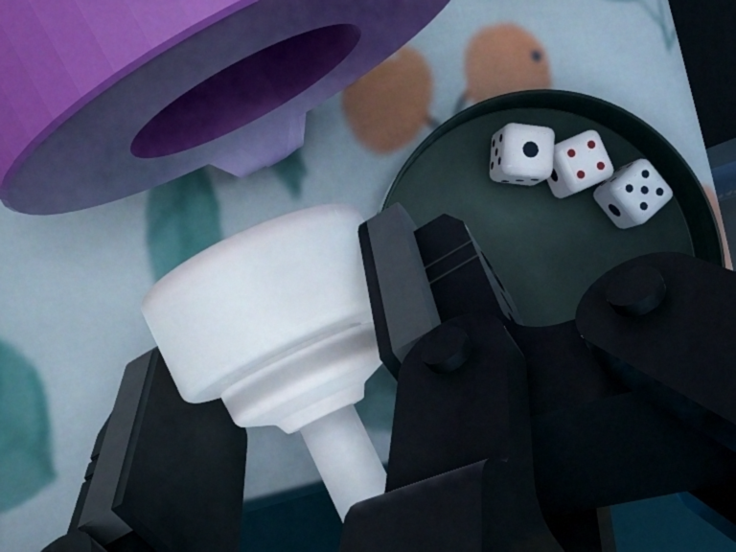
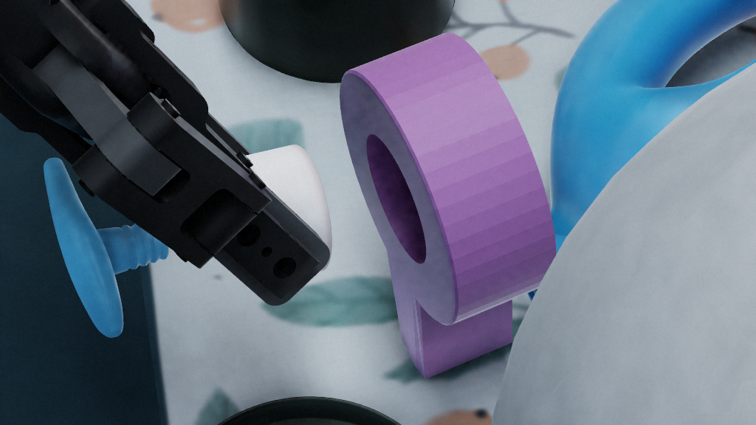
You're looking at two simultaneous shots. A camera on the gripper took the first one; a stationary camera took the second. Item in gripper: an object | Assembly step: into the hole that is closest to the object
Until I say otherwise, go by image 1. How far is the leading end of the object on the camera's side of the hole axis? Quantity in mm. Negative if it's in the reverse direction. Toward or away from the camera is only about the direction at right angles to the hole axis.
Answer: -3.7

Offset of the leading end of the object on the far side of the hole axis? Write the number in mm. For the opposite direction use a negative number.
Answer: 3.7

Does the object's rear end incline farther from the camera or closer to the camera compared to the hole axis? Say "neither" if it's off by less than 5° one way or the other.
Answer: closer

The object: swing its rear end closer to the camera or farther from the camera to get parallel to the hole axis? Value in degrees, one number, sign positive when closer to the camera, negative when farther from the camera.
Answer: -11

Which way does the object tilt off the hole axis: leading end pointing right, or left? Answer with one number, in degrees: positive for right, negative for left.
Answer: 3

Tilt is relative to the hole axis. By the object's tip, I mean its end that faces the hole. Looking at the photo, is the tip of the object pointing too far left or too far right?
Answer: It's pointing too far right.
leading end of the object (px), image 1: (251, 259)
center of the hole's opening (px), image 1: (248, 94)
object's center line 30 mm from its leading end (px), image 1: (339, 443)
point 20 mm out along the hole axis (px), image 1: (314, 215)
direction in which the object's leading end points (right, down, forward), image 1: [-0.44, -0.88, 0.16]
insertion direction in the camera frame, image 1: [-0.48, -0.88, -0.02]
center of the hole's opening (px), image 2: (395, 199)
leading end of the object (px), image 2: (308, 207)
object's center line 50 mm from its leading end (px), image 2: (132, 247)
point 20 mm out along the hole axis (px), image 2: (328, 226)
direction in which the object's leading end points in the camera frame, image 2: [0.92, -0.21, 0.33]
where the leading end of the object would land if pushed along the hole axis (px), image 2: (379, 179)
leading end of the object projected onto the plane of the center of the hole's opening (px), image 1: (183, 135)

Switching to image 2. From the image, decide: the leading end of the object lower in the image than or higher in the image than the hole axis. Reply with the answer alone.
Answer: higher
